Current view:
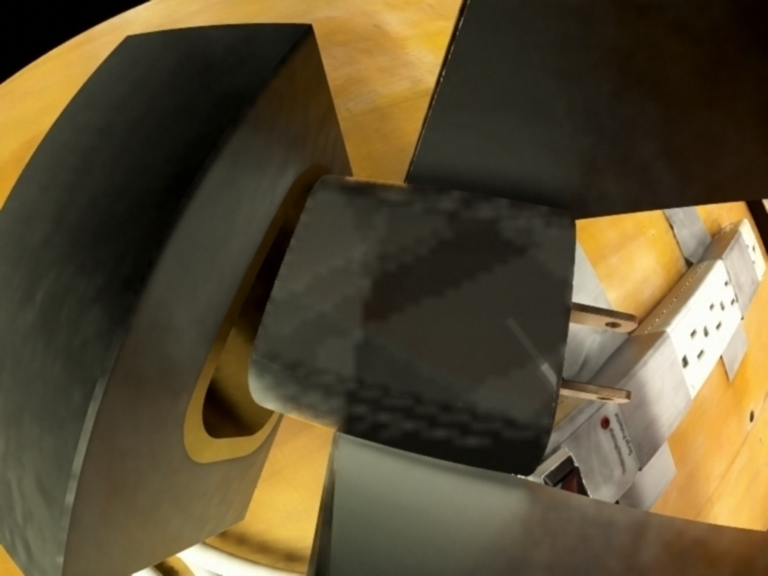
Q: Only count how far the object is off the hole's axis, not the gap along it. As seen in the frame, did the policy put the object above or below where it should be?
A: Above

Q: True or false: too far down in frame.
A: False

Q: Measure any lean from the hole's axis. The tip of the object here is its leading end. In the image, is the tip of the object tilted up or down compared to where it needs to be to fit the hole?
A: down

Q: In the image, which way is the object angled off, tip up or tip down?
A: Tip down

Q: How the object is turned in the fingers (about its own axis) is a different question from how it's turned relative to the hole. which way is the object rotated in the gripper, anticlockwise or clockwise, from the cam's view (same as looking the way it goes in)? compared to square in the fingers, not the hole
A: clockwise

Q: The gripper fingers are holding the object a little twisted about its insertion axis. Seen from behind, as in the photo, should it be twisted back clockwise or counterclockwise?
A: Counterclockwise

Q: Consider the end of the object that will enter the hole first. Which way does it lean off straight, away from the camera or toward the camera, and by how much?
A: Away from the camera, 4°

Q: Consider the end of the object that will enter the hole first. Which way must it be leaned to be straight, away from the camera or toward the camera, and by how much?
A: Toward the camera, 4°
